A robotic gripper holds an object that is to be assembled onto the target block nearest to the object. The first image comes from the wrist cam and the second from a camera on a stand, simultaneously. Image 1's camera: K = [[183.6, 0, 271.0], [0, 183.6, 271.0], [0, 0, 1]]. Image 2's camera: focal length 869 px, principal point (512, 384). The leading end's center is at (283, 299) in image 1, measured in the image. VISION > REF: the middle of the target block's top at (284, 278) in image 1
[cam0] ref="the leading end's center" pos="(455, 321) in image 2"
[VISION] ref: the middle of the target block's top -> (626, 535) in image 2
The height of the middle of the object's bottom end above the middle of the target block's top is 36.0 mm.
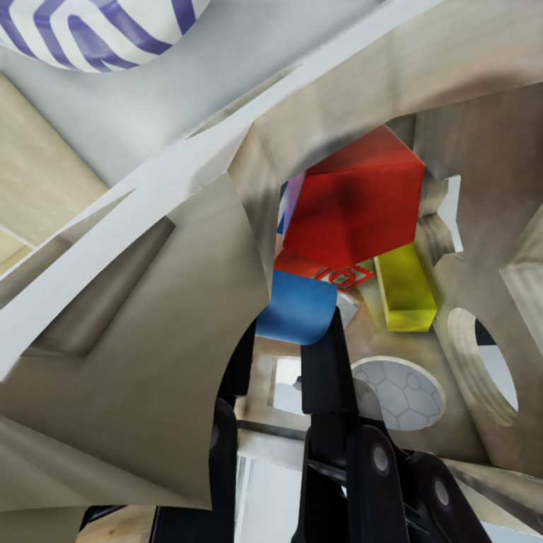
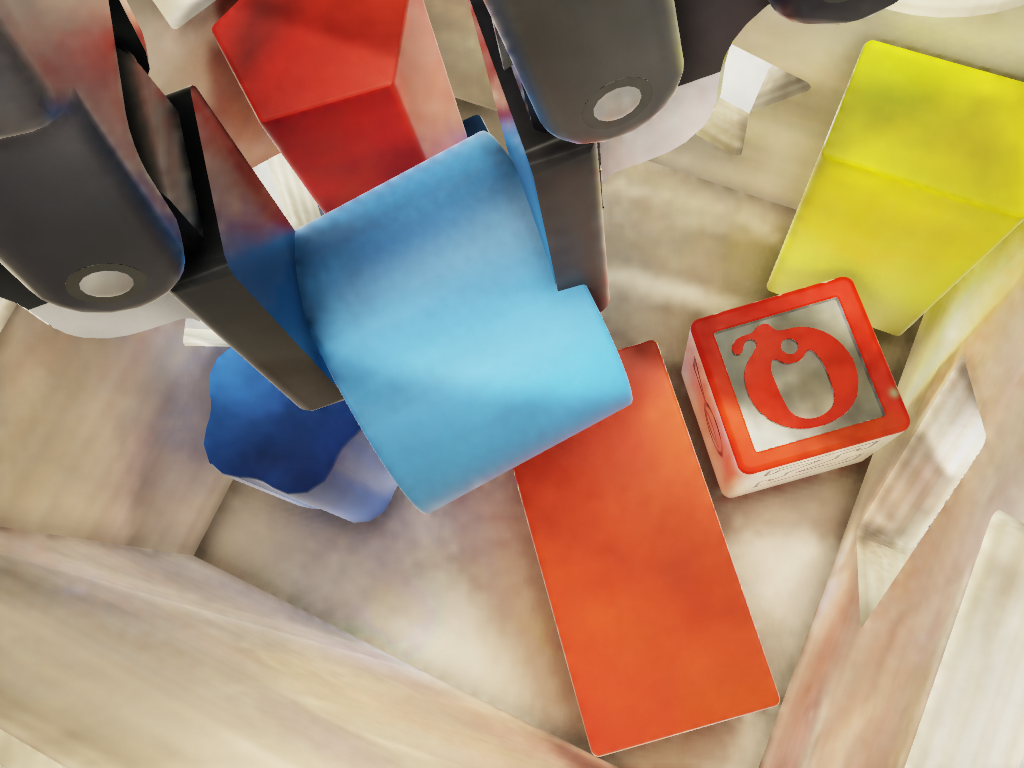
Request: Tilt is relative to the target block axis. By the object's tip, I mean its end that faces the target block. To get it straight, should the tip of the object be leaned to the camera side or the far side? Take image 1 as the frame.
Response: Lean it 4° to the far side.

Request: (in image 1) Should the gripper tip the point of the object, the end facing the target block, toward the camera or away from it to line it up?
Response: Away from it

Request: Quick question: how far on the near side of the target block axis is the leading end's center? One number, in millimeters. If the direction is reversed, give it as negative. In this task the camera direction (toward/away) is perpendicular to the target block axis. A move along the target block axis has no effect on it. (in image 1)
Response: 33.0

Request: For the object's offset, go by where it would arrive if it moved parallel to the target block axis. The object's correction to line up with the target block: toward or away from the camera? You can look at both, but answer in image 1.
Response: Away

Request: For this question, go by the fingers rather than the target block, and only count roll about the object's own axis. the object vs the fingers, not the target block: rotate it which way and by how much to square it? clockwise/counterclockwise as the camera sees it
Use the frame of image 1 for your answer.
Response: clockwise, 11°

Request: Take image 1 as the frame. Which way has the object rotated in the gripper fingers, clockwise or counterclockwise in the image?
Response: Counterclockwise

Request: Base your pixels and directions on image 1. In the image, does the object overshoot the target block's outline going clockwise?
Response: No.

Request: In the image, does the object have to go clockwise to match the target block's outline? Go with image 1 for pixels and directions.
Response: Yes.

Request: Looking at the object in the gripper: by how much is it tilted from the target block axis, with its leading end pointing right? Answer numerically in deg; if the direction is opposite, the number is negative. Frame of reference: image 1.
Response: 1
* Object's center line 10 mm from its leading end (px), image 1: (281, 320)
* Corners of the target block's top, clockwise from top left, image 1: (287, 242), (330, 261), (283, 302), (250, 290)
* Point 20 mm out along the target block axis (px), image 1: (282, 303)
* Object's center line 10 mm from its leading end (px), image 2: (442, 298)
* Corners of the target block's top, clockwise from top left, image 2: (488, 386), (656, 335), (785, 706), (592, 760)
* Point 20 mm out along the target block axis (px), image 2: (625, 520)
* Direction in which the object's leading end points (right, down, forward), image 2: [0.10, 0.22, 0.97]
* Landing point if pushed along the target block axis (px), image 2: (495, 392)
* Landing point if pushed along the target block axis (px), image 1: (287, 244)
